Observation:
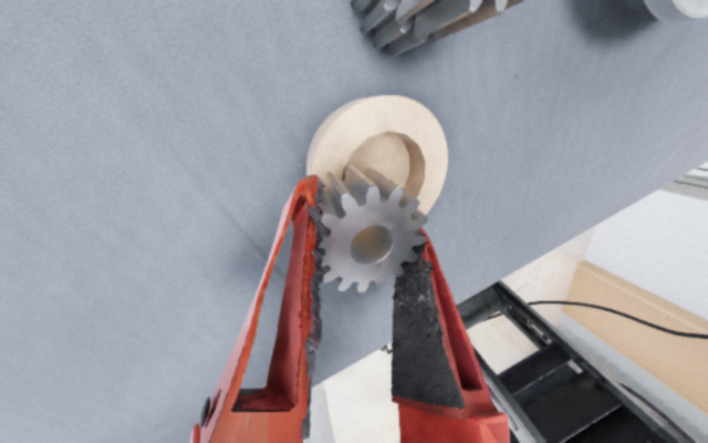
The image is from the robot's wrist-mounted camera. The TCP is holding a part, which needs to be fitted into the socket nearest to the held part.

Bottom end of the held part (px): (351, 213)
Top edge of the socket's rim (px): (389, 130)
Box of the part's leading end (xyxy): [302, 165, 395, 253]
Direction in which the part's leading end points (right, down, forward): [-0.28, -0.46, 0.84]
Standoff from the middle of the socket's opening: 12 mm
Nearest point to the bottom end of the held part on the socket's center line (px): (397, 188)
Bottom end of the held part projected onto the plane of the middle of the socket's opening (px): (344, 203)

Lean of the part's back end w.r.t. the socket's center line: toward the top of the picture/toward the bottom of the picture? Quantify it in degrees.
0°

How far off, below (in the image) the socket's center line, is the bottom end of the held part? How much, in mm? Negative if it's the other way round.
+9

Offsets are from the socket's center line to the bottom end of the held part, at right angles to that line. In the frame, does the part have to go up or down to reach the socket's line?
It has to go up in the frame.
